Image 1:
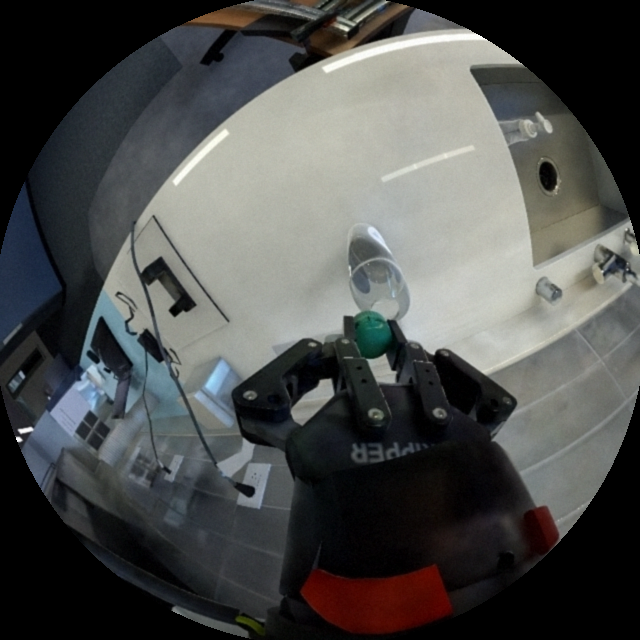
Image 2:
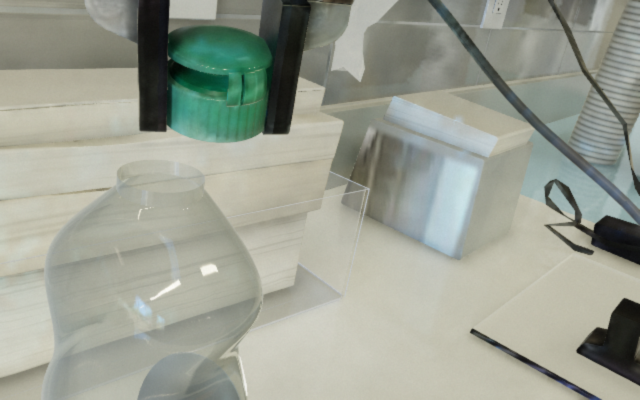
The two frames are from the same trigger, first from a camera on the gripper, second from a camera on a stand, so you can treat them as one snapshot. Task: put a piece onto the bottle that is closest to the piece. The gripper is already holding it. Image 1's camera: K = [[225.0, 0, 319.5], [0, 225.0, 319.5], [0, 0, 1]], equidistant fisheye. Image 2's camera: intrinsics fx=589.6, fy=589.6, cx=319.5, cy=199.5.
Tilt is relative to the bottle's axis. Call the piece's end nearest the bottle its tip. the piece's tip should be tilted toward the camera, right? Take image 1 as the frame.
yes
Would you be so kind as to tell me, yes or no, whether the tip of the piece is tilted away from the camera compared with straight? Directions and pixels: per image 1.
Yes
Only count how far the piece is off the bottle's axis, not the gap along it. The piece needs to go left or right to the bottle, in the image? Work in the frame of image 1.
Right
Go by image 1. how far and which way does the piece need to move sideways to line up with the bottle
15 mm right
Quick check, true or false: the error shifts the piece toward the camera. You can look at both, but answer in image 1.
False
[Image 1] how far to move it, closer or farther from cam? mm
closer, 3 mm
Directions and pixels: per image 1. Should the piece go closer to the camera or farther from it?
Closer
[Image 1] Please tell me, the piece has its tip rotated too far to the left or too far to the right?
Too far to the left.
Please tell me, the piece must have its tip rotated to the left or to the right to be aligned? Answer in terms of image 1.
To the right.
